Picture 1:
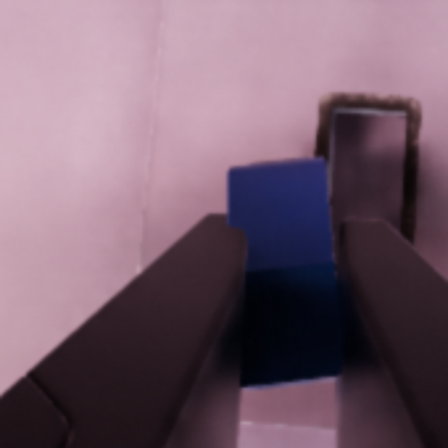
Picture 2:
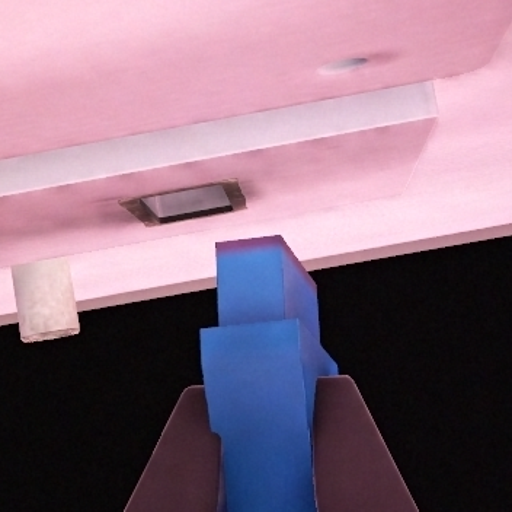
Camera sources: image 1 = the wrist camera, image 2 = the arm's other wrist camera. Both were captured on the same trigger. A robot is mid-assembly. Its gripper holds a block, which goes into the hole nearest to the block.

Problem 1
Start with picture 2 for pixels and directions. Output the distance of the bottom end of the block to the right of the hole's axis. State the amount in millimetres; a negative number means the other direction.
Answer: +7.2

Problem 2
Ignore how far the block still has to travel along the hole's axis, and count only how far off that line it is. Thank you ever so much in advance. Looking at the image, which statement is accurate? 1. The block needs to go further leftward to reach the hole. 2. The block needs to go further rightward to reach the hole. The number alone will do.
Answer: 1

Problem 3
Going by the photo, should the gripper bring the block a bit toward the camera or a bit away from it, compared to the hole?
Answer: A bit away from the camera, 5.7 mm.

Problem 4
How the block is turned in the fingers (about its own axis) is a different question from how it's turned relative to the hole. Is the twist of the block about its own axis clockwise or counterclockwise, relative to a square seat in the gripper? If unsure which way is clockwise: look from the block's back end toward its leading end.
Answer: counterclockwise

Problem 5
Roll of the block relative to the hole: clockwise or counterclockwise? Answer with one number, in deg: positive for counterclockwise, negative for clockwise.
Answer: +9

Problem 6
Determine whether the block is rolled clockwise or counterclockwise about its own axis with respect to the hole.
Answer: counterclockwise

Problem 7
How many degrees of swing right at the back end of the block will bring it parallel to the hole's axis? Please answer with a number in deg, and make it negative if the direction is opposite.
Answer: +7

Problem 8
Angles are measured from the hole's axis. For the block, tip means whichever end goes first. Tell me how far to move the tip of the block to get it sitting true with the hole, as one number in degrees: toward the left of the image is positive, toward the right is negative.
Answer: 7°

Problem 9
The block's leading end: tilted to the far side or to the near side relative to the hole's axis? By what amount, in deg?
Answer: far side, 12 degrees

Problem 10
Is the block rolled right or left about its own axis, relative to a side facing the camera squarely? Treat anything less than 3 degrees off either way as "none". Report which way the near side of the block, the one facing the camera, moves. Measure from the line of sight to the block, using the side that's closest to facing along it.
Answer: left
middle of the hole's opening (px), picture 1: (363, 199)
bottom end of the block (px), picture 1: (287, 245)
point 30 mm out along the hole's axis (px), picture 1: (350, 196)
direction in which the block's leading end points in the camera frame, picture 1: [-0.07, -0.02, 1.00]
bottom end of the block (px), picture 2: (268, 264)
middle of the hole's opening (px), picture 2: (188, 205)
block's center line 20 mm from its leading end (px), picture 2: (279, 462)
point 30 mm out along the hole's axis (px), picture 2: (237, 486)
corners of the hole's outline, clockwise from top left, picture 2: (134, 199), (222, 183), (234, 209), (159, 223)
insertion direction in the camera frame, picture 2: [-0.17, -0.97, 0.14]
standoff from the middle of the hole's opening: 8.3 mm
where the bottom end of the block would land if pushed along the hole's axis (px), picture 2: (254, 185)
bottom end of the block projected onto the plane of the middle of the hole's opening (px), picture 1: (295, 243)

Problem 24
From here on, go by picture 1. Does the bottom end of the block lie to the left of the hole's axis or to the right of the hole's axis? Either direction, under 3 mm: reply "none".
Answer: left

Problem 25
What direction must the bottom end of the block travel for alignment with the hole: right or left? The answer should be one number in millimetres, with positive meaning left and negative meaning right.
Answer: -7.8

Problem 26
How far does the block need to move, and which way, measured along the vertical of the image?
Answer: 4.8 mm toward the top
